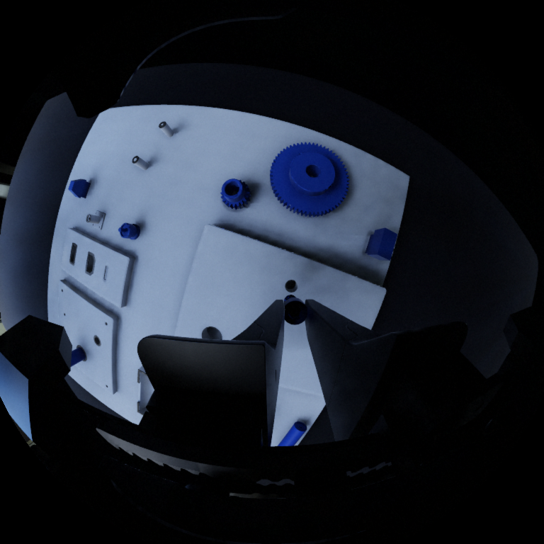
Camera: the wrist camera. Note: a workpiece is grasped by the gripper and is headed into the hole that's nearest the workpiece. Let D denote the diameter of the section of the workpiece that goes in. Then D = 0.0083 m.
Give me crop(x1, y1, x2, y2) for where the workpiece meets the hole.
crop(240, 240, 340, 340)
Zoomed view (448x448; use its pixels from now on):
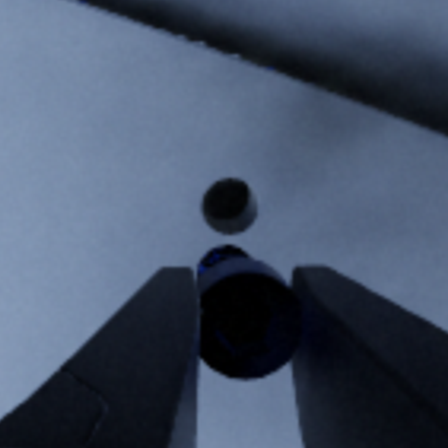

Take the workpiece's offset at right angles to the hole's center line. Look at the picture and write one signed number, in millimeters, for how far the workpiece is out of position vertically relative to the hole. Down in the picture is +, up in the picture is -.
+6.9 mm

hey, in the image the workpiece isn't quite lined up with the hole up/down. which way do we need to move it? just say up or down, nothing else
up

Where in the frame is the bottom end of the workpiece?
[225, 272]

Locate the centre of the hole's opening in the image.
[230, 206]

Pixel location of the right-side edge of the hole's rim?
[258, 206]

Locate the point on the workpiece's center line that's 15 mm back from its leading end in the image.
[236, 298]

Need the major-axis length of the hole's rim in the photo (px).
56 px

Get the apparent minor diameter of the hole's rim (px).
55 px

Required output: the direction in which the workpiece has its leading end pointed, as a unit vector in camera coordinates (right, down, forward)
[0.00, -0.08, 1.00]

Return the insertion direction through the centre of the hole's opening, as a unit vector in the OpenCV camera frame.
[0.01, -0.08, 1.00]

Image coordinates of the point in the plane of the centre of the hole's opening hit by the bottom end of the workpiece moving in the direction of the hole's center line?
[217, 249]

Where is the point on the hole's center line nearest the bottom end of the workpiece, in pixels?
[241, 224]
